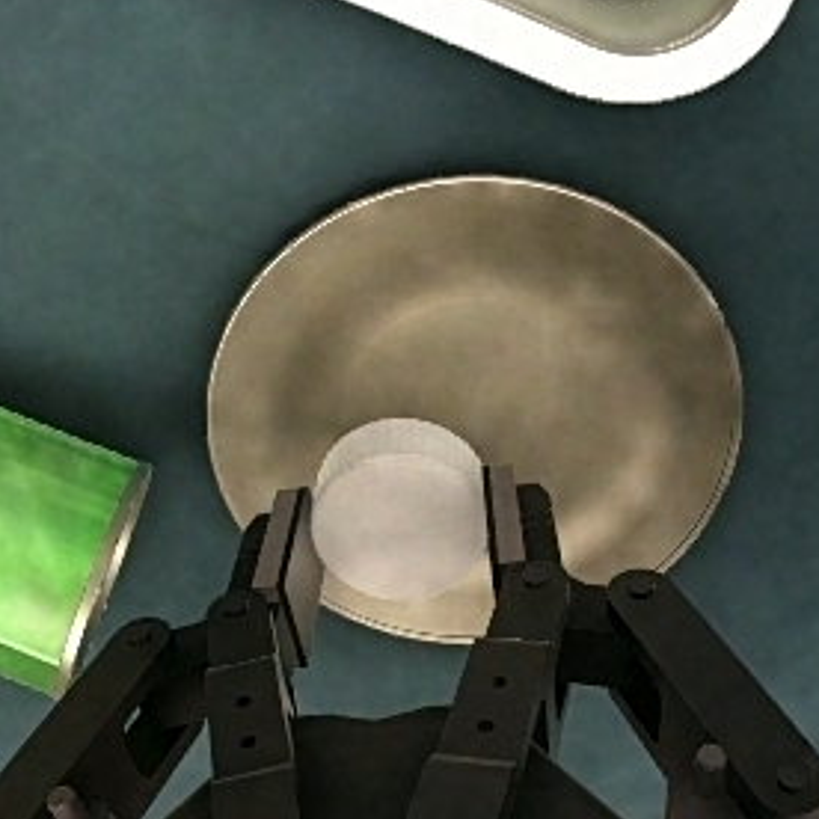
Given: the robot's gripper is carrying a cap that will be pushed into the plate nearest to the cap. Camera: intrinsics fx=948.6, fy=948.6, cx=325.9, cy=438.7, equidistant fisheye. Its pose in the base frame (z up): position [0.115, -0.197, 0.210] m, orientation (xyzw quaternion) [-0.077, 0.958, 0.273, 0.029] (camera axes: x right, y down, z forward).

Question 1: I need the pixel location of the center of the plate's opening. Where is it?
(476, 444)
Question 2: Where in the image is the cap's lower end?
(402, 492)
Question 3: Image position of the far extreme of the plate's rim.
(471, 639)
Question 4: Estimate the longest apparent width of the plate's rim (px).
521 px
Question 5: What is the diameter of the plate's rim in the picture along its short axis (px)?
449 px
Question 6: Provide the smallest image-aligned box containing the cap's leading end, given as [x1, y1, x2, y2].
[317, 417, 488, 560]
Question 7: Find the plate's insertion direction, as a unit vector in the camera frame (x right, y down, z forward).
[0.10, -0.52, 0.85]
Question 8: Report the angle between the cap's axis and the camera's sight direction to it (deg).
34°
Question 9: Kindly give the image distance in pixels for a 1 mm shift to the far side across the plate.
3.5
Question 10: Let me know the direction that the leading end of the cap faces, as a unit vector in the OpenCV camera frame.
[0.11, -0.50, 0.86]
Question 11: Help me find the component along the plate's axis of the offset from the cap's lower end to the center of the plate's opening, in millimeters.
15.5 mm
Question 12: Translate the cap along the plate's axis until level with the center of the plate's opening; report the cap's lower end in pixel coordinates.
(404, 456)
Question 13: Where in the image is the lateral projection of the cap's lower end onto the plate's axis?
(479, 480)
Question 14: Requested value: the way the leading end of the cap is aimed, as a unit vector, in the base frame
[-0.02, 0.01, -1.00]
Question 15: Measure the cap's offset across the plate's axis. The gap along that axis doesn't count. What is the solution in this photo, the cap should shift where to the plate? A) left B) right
B
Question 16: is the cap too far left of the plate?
yes
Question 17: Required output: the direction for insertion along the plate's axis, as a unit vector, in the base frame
[0.00, 0.00, -1.00]
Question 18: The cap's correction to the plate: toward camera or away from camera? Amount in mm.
Toward camera, 3.2 mm.
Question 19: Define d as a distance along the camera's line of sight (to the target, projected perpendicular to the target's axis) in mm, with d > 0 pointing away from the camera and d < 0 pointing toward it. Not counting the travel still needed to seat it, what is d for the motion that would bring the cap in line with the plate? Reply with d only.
-3.2
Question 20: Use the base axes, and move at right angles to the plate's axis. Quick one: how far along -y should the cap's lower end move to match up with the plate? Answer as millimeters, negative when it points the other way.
+6.6
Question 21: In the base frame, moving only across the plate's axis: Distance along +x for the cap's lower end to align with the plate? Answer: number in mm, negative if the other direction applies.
-16.6
